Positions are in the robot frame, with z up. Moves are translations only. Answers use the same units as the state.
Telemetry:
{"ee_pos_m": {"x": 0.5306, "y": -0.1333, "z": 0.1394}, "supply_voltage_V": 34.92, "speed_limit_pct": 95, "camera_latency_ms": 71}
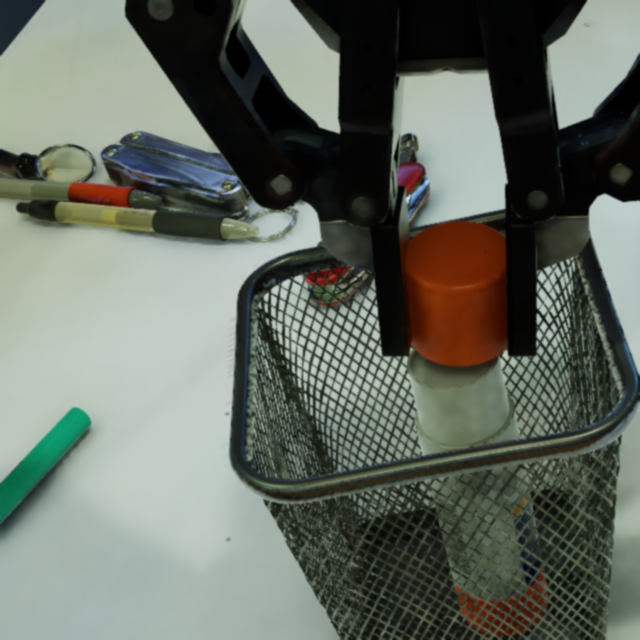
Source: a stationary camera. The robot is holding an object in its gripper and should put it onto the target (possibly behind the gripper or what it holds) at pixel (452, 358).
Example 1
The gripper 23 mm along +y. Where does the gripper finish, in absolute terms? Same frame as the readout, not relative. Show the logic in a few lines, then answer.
Now at {"x": 0.5306, "y": -0.1333, "z": 0.1394}
Move by {"x": 0.0000, "y": 0.0230, "z": 0.0000}
x: 0.5306 + 0.0000 = 0.5306
y: -0.1333 + 0.0230 = -0.1103
z: 0.1394 + 0.0000 = 0.1394
Answer: {"x": 0.5306, "y": -0.1103, "z": 0.1394}
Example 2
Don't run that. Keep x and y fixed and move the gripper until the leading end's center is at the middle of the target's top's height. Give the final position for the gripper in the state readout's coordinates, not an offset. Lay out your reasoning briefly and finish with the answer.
Now at {"x": 0.5306, "y": -0.1333, "z": 0.1394}
Move by {"x": 0.0000, "y": 0.0000, "z": -0.0069}
x: 0.5306 + 0.0000 = 0.5306
y: -0.1333 + 0.0000 = -0.1333
z: 0.1394 - 0.0069 = 0.1325
Answer: {"x": 0.5306, "y": -0.1333, "z": 0.1325}
